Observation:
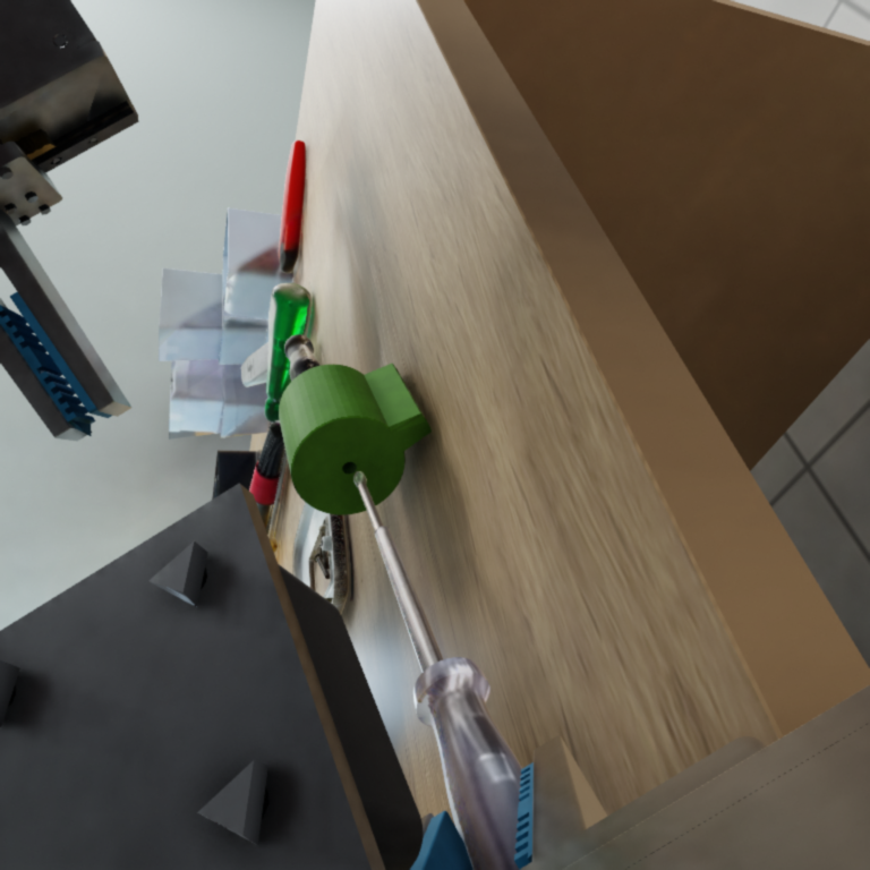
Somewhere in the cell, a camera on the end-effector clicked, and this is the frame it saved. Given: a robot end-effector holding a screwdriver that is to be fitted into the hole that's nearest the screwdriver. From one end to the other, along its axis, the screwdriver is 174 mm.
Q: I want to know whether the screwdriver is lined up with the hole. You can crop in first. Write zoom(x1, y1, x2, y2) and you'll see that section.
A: zoom(290, 410, 410, 530)
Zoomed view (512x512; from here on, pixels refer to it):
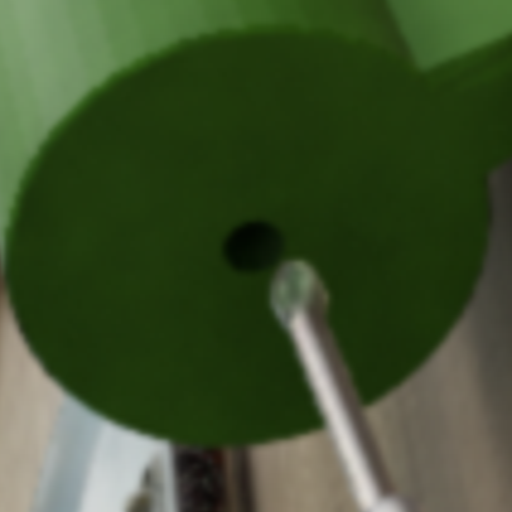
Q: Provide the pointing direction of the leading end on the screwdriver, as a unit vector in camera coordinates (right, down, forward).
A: [-0.29, -0.48, 0.83]
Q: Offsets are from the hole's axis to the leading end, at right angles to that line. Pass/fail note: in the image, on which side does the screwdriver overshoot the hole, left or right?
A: Right
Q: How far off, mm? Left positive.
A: -2 mm
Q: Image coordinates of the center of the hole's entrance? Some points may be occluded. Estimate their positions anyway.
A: (254, 247)
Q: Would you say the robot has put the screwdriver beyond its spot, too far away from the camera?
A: No
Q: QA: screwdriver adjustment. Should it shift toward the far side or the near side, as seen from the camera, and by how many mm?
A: Far side, 4 mm
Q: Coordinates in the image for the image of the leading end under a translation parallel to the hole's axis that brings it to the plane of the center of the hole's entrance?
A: (265, 201)
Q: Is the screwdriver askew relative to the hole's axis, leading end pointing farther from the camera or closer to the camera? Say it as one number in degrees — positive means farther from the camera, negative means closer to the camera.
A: -0.7
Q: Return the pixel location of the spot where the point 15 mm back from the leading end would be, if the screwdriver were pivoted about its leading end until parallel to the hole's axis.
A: (329, 381)
